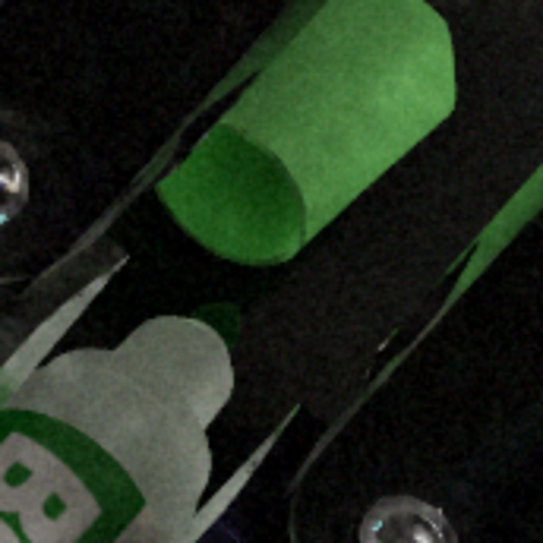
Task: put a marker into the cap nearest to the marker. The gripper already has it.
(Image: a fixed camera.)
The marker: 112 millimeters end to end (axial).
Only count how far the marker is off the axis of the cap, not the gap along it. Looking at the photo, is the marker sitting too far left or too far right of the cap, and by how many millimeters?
Too far right, 6.8 mm
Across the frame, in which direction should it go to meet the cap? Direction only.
left
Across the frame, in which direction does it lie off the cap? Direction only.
right
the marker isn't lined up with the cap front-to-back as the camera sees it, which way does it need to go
forward, toward the camera
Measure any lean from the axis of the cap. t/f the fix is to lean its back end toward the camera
false
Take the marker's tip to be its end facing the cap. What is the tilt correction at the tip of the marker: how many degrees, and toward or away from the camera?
10° toward the camera
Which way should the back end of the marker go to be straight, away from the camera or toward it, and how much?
Away from the camera, 10 degrees.
